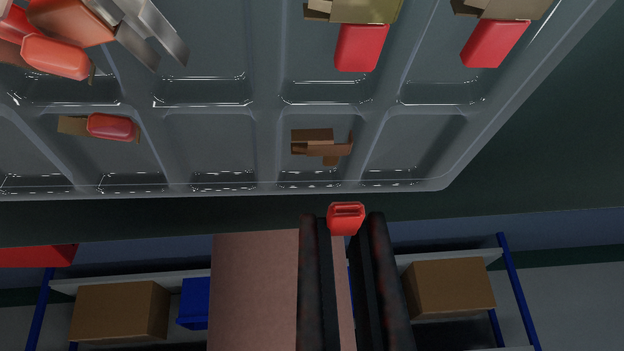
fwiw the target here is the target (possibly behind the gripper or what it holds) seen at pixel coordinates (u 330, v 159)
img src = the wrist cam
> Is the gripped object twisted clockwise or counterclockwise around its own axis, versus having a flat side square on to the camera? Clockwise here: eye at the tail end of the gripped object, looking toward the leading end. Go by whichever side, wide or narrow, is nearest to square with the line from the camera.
Clockwise
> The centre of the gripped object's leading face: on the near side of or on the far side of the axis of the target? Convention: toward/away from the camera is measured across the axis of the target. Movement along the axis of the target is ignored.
Near side
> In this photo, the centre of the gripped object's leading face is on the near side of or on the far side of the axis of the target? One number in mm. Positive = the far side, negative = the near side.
-6
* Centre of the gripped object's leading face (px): (343, 210)
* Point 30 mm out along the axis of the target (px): (343, 267)
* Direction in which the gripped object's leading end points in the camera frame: [-0.05, -0.88, 0.47]
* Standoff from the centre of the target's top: 18 mm
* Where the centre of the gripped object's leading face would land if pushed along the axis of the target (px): (335, 146)
